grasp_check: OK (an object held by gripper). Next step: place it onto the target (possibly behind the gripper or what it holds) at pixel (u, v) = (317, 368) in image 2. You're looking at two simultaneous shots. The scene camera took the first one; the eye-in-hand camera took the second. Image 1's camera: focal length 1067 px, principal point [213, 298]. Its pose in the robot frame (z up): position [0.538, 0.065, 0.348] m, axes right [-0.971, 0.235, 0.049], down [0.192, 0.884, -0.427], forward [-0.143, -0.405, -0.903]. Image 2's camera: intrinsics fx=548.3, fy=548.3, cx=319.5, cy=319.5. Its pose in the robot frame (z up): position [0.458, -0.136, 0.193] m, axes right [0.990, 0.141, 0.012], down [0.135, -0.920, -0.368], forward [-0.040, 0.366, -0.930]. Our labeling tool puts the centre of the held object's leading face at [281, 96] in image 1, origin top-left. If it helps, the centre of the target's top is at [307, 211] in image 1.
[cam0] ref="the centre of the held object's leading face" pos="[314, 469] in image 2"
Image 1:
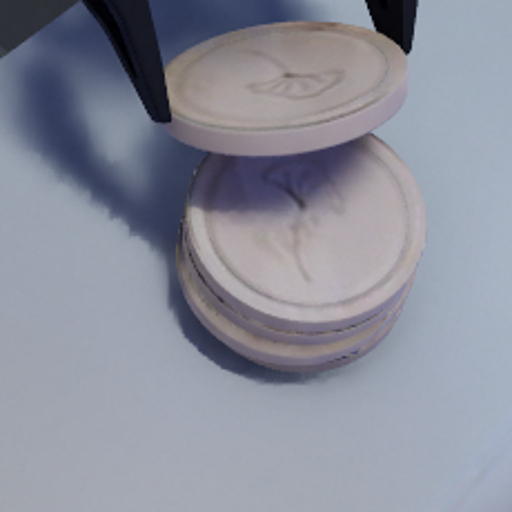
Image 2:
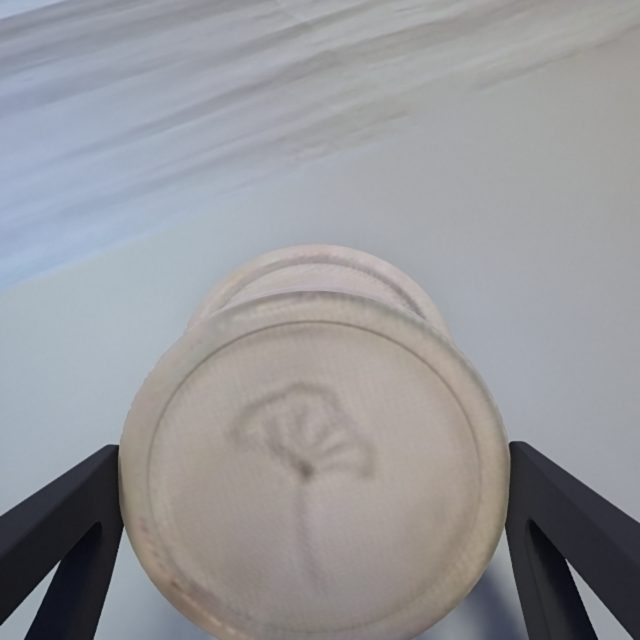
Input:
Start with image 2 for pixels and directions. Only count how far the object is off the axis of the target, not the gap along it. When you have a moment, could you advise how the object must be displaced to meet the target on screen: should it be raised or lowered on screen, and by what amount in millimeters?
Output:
Raised, 29.4 mm

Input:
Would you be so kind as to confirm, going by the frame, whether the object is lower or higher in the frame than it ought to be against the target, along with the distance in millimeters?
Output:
Lower, 29.4 mm

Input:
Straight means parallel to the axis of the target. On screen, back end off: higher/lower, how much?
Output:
Lower, 30°

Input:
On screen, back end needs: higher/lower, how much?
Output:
Higher, 30°

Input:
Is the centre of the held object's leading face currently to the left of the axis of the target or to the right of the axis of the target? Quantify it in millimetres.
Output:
0.9 mm left

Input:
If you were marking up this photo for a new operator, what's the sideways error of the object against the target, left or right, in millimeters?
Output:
Left, 0.9 mm
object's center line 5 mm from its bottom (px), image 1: [280, 81]
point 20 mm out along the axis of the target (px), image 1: [315, 178]
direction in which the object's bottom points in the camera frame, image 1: [0.13, 0.80, 0.59]
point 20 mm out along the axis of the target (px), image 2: [318, 345]
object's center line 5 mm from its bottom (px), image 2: [314, 479]
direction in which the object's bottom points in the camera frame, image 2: [0.01, -0.15, 0.99]
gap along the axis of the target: 23.9 mm
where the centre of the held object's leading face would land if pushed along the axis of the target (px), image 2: [314, 479]
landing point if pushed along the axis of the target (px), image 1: [274, 139]
